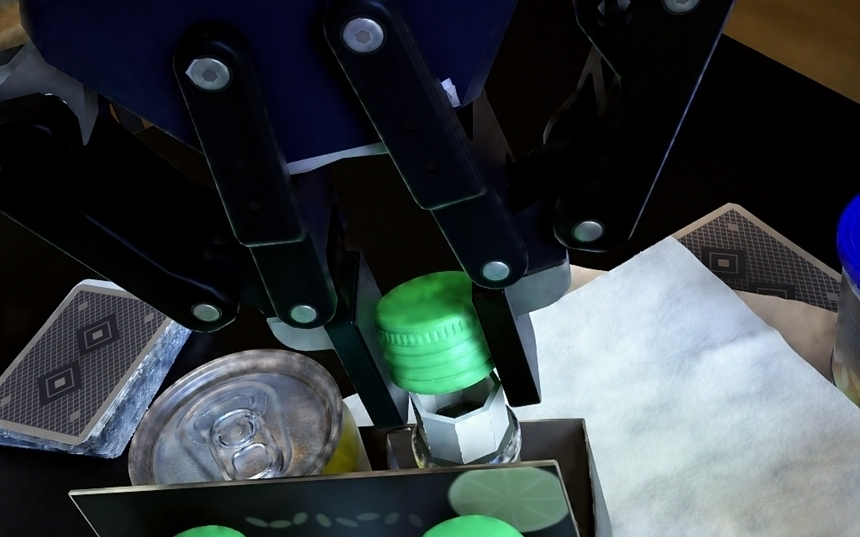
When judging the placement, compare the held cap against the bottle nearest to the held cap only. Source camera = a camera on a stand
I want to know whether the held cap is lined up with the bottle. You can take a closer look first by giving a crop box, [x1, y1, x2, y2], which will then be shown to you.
[360, 240, 590, 470]
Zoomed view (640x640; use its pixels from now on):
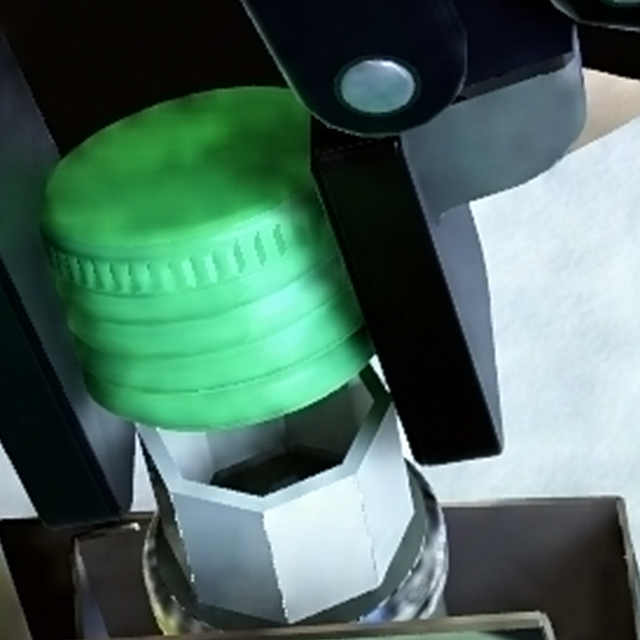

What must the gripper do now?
Swing the held cap's rear end 3° right and 17° towards the camera, pivoting on its leading end. Then guide it straight on.
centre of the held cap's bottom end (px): (245, 349)
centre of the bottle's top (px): (262, 413)
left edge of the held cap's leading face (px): (87, 393)
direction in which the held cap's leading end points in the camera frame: [0.25, 0.88, 0.41]
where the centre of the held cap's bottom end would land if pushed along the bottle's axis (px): (260, 413)
